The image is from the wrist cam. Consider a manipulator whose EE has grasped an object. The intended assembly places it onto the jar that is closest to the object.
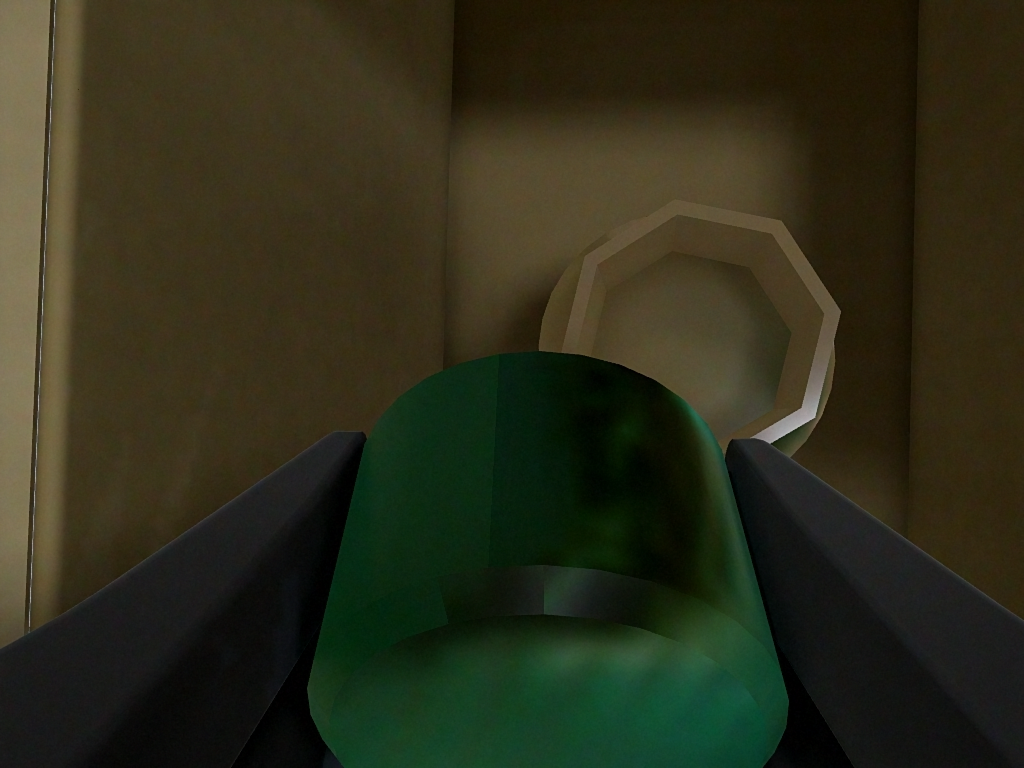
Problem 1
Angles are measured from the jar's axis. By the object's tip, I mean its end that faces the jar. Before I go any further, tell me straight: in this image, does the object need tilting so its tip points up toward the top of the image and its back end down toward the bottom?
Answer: No
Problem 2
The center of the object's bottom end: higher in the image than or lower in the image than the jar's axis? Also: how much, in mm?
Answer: lower, 14.9 mm
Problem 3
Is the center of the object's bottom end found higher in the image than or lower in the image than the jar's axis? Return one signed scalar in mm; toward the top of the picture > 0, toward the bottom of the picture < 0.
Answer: -14.9
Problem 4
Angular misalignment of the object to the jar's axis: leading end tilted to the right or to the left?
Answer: left
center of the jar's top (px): [697, 334]
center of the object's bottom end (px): [542, 498]
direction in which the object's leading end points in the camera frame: [0.04, -0.60, 0.80]
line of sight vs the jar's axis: 6 degrees
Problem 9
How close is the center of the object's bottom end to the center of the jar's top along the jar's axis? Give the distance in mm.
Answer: Can't tell exactly from nearly end-on: about 6 to 17 mm. A side view would settle it.
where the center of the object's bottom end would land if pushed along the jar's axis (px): [556, 487]
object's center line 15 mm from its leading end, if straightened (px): [515, 522]
